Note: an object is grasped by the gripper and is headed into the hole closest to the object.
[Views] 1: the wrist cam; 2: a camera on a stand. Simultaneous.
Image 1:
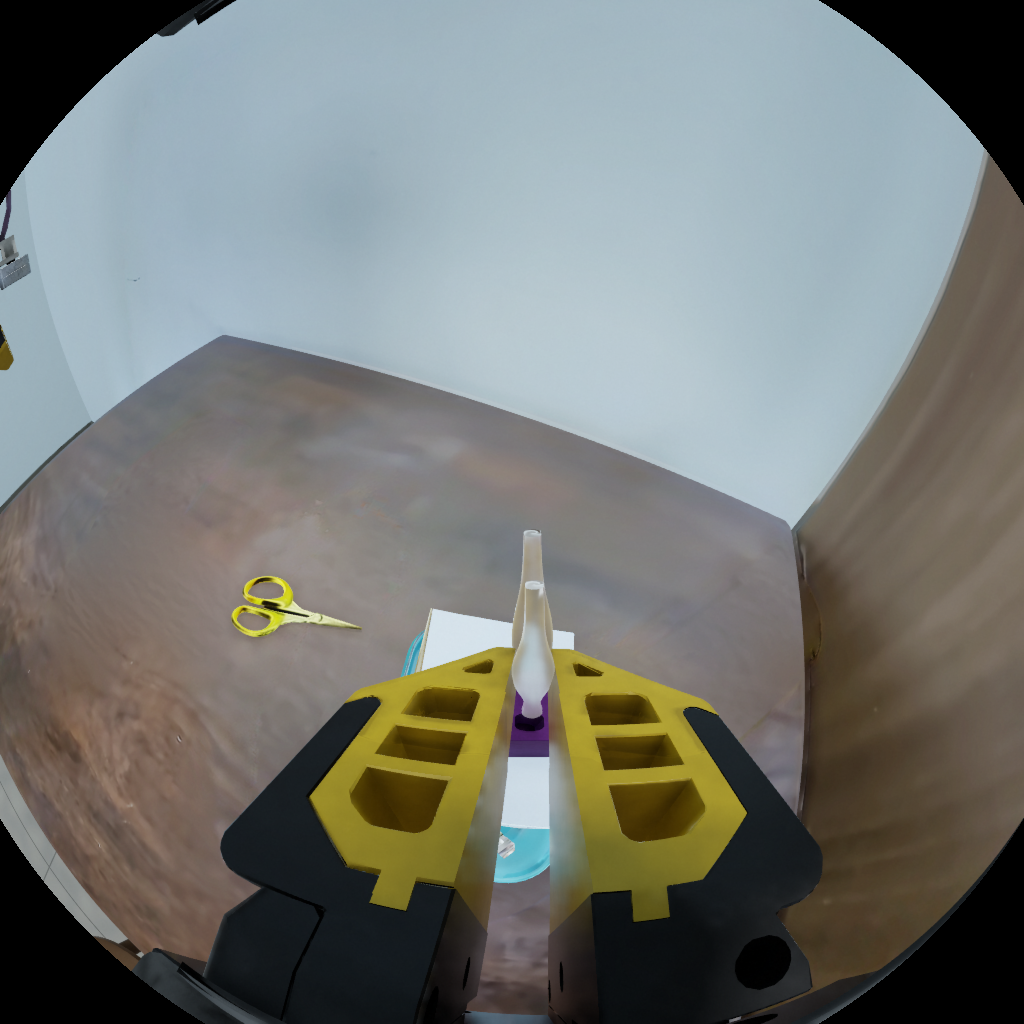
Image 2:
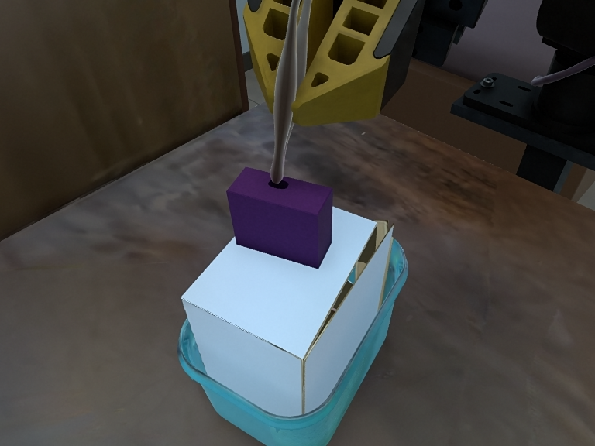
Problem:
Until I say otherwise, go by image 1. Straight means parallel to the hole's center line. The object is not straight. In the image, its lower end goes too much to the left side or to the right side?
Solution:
right
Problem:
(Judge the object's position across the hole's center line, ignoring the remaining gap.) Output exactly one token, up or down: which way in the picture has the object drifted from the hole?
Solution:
up
